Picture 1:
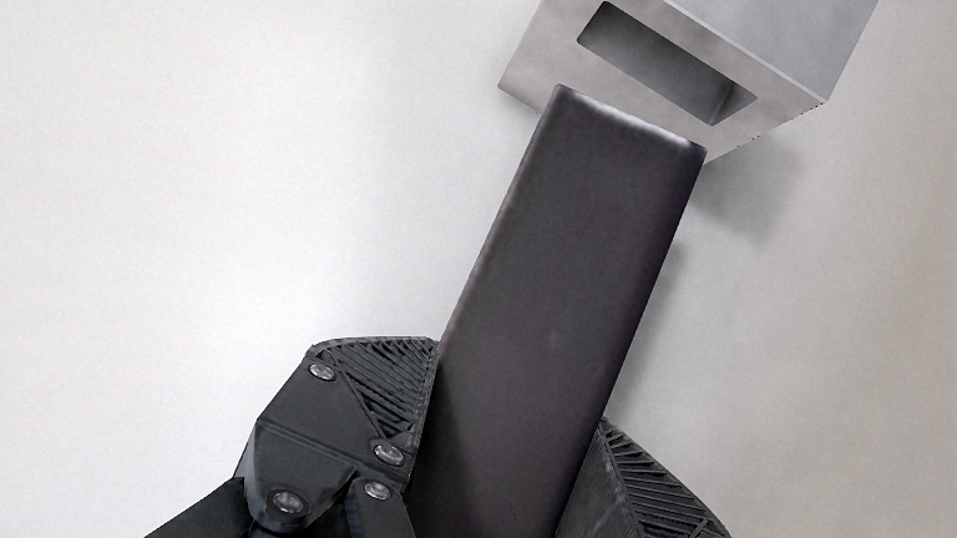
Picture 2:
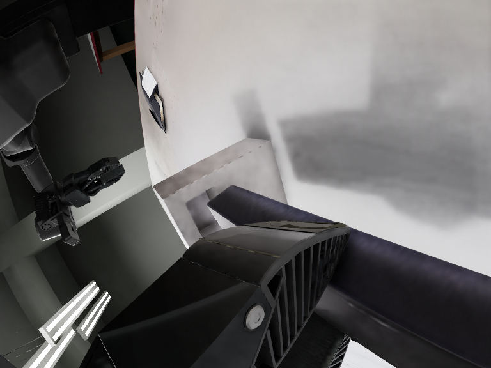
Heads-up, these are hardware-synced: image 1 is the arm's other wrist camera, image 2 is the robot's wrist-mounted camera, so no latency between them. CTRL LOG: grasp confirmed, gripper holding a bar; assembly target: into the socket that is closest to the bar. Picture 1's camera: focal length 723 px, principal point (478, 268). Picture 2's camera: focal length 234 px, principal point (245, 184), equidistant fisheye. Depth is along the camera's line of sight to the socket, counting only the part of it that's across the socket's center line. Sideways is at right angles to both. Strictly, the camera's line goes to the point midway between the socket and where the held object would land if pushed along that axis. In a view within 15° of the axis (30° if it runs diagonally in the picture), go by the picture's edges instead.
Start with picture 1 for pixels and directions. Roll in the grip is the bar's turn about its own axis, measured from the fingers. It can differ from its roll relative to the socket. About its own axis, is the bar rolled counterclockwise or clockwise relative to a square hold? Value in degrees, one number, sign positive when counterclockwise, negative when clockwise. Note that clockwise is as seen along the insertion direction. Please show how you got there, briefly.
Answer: Across its leading end, its midline runs from (550, 97) to (695, 161)
Square in the fingers, that would run from (551, 95) to (692, 163)
So it's rolled about 5° counterclockwise
So: 5
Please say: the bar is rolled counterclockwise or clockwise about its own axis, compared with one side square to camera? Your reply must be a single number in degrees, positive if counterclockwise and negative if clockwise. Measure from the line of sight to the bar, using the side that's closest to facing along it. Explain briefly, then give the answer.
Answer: Across its leading end, its midline runs from (550, 97) to (695, 161)
Square to the camera, that would run from (549, 100) to (697, 159)
So it's rolled about 5° clockwise
So: -5
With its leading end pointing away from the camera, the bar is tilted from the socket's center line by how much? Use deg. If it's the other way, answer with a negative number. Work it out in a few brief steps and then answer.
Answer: If it were straight, the bar would be seen about 66° from end-on
It's seen about 66° from end-on
Its back end leans 66 - 66 = 0°
So: 0
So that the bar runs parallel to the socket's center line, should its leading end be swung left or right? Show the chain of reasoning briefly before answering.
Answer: Leading end at (622, 129)
50 mm back along its center line: (548, 303)
If it were straight, that would be at (530, 295)
The difference has a component of 19.5 px right
At about 4.02 px/mm, that's 19.5 / 4.02 = 4.9 mm
Its back end leans asin(4.9 / 50) = 6° that way, so its leading end points left
So: Right
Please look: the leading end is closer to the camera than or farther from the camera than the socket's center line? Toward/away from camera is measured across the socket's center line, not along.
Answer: Farther
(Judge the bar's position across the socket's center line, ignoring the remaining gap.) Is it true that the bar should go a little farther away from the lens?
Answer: No
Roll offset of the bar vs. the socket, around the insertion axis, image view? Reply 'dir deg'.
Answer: ccw 7
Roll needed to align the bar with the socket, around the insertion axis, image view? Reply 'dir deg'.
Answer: cw 7
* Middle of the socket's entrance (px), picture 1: (662, 68)
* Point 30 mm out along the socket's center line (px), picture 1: (606, 169)
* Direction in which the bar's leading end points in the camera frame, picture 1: [0.40, -0.90, 0.17]
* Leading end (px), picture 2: (233, 217)
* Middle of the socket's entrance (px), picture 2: (211, 219)
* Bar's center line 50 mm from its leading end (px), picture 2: (277, 244)
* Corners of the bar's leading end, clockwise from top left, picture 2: (205, 203), (232, 183), (258, 229), (234, 248)
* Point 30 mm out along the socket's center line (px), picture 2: (231, 236)
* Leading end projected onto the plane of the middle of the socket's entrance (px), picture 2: (223, 210)
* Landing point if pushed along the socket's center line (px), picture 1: (647, 84)
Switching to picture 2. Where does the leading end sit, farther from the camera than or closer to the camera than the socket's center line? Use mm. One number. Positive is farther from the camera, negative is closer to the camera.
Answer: 4.0
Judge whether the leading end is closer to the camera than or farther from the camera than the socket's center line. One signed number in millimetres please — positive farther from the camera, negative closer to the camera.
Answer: 4.0
